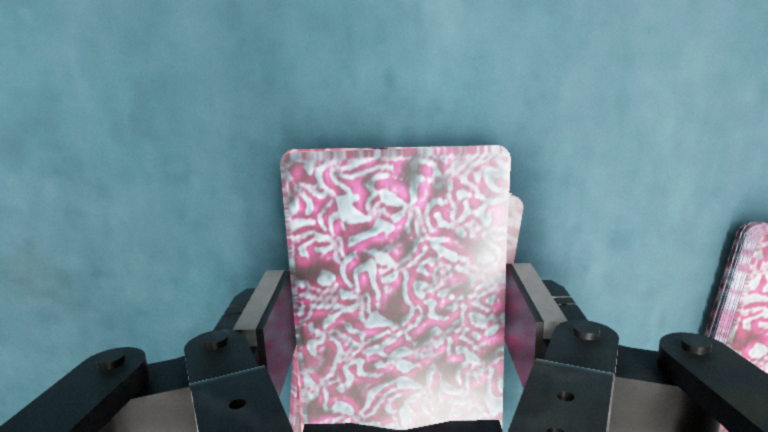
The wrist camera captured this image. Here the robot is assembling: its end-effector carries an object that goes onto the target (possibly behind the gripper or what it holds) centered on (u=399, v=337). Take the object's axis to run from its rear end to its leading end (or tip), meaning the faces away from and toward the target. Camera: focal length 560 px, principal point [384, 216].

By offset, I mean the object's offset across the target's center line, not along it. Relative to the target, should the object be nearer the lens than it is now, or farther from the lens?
Farther
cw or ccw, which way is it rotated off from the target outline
ccw
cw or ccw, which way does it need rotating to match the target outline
cw
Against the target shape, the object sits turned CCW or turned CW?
CCW
